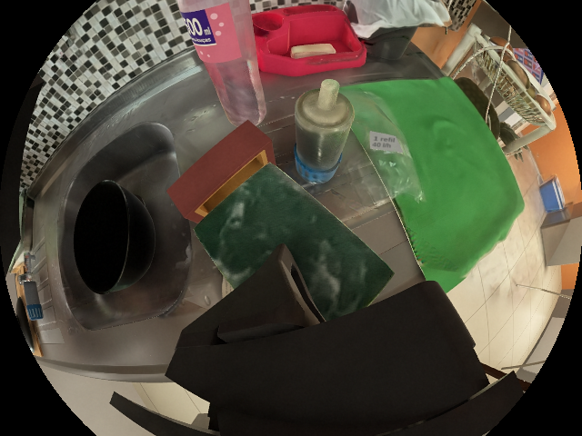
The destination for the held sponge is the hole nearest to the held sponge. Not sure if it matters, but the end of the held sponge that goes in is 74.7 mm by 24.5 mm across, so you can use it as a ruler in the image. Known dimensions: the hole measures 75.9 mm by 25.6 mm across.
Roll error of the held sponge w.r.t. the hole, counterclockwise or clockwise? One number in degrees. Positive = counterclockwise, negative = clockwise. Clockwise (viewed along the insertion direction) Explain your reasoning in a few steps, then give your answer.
Across its leading end, its midline runs from [200, 232] to [272, 169]
Matched to the hole, that would run from [201, 233] to [272, 169]
So it's rolled about 2° clockwise
Final answer: -2

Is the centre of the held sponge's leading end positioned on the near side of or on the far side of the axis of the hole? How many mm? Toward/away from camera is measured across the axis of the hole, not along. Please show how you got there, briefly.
Leading end at [235, 200], hole at [233, 184]
Gap along the axis ≈ 29.1 mm
Pushed straight in, it lands at [214, 176]
Its miss has a component of 19.1 px to the near side
Scale that way ≈ 0.54 px/mm
Offset = 19.1 / 0.54 = 35.4 mm
Final answer: 35.4 mm to the near side

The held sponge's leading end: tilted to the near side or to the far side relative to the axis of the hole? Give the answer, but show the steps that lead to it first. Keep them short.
If it were straight, the held sponge would be seen about 67° from end-on
It's seen about 54° from end-on
Its back end leans 67 - 54 = 13° to the near side, so its leading end points to the far side
Final answer: far side
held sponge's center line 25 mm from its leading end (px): [255, 222]
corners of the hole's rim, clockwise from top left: [199, 208], [260, 153], [264, 165], [209, 214]
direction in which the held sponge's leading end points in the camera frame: [-0.67, -0.65, 0.36]
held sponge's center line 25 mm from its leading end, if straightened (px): [257, 224]
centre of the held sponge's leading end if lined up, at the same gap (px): [252, 205]
